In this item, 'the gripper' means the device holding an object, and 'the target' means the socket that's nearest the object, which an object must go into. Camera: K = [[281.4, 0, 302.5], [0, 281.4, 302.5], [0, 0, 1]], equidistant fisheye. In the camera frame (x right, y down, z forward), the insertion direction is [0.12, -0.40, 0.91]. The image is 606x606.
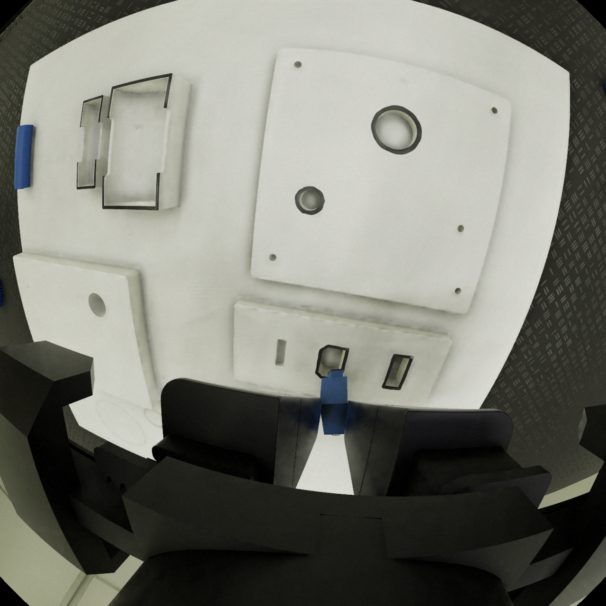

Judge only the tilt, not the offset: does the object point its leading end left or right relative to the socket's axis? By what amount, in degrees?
left, 0.4°

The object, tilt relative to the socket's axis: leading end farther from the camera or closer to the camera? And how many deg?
closer, 1.3°

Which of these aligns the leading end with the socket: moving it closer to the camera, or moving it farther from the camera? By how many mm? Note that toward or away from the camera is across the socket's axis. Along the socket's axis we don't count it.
closer, 5.5 mm

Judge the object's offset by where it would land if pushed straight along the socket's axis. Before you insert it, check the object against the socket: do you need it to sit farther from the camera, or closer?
Closer
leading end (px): x=336, y=381

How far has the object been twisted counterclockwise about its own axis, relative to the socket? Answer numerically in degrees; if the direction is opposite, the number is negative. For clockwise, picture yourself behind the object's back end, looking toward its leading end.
15.6

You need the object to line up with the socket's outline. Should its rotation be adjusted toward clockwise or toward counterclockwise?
It should be adjusted toward clockwise.
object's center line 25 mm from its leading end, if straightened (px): x=334, y=416
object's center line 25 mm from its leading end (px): x=335, y=417

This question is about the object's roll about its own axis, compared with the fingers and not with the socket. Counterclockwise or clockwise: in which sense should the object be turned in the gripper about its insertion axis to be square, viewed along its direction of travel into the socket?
Clockwise

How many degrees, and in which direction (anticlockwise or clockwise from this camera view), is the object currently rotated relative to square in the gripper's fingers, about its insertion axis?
10.3°, anticlockwise
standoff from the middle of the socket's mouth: 8.2 mm

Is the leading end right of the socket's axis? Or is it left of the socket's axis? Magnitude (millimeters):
right, 3.1 mm

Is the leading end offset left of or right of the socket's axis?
right
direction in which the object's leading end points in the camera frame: [0.11, -0.42, 0.90]
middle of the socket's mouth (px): x=331, y=363
